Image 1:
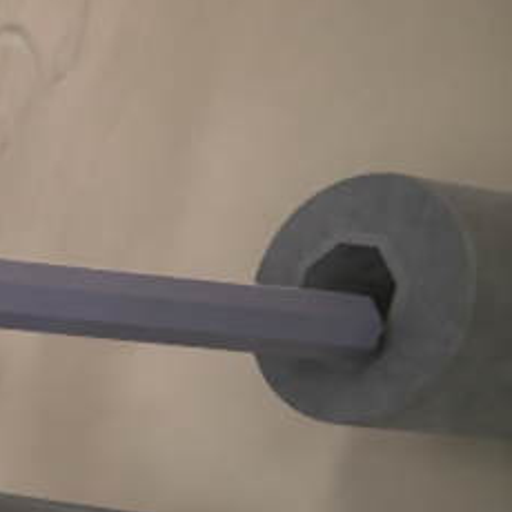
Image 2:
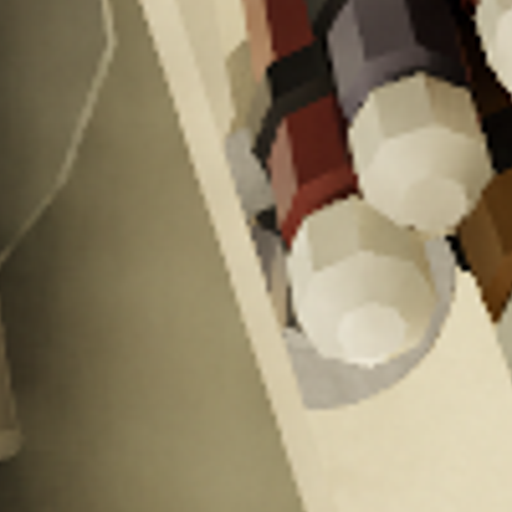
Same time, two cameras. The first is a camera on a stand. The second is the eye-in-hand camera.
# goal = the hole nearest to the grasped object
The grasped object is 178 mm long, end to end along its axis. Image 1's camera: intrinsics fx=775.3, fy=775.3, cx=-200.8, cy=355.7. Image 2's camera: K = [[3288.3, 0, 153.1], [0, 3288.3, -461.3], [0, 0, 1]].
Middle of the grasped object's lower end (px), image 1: (358, 328)
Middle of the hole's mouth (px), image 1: (342, 299)
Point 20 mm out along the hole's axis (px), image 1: (175, 276)
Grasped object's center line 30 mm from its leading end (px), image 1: (77, 300)
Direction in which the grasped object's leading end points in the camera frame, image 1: [0.99, 0.09, 0.10]
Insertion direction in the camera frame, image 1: [0.98, 0.10, 0.18]
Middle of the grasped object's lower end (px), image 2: (247, 260)
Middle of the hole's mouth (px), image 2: (304, 264)
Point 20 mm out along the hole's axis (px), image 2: (287, 339)
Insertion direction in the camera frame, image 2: [0.11, -0.09, 0.99]
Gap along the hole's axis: 0.0014 m
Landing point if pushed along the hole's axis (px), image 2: (248, 255)
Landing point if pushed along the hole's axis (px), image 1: (369, 330)

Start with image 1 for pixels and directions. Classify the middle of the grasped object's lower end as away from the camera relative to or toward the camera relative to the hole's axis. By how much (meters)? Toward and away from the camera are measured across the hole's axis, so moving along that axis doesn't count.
Toward, 0.0041 m

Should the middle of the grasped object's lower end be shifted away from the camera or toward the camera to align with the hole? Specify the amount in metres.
Away, 0.0041 m

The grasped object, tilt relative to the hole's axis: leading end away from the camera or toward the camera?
Toward

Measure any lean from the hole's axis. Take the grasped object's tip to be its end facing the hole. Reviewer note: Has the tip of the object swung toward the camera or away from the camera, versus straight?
The tip has swung 4.5° toward the camera.

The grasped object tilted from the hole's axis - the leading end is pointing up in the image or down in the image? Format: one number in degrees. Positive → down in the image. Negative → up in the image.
-1.4

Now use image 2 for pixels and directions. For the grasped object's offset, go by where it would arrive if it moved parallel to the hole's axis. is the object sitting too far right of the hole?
no

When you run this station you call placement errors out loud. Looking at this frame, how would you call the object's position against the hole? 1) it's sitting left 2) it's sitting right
1
